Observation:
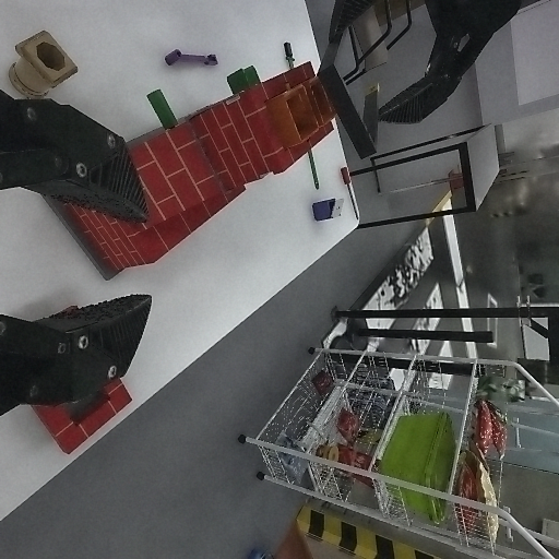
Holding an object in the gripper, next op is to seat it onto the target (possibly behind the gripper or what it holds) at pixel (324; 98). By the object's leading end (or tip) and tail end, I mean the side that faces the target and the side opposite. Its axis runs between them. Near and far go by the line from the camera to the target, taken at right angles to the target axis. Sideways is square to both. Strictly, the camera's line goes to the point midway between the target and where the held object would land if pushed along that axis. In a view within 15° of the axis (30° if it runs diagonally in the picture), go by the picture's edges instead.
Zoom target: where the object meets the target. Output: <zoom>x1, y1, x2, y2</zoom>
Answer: <zoom>230, 0, 470, 240</zoom>
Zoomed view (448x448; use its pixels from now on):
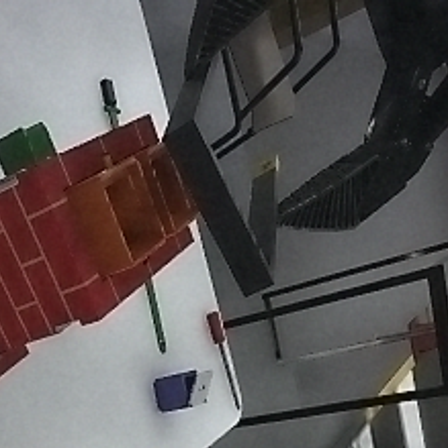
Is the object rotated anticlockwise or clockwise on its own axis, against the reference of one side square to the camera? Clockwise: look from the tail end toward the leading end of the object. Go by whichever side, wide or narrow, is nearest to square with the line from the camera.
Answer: anticlockwise
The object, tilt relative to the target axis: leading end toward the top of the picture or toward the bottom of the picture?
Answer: down
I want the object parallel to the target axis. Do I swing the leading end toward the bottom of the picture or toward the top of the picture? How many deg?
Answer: up, 7°
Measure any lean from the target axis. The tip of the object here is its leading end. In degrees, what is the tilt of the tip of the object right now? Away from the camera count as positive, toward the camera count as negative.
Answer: -11°
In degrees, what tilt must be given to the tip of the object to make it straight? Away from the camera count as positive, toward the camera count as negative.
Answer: +11°
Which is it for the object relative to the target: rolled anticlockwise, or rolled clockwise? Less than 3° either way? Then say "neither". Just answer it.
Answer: anticlockwise
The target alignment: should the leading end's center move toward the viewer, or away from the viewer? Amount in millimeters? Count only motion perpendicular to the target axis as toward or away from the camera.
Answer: Hard to tell from this view: somewhere between 1.0 mm toward and 9.0 mm away. I'd look again from closer, or from another side.
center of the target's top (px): (177, 183)
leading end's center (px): (219, 158)
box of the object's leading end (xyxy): [161, 43, 257, 298]
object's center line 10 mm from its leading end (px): (238, 147)
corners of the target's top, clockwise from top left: (144, 149), (178, 132), (205, 212), (175, 236)
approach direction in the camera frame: [-0.79, 0.07, 0.62]
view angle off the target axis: 65°
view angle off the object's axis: 79°
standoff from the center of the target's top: 25.7 mm
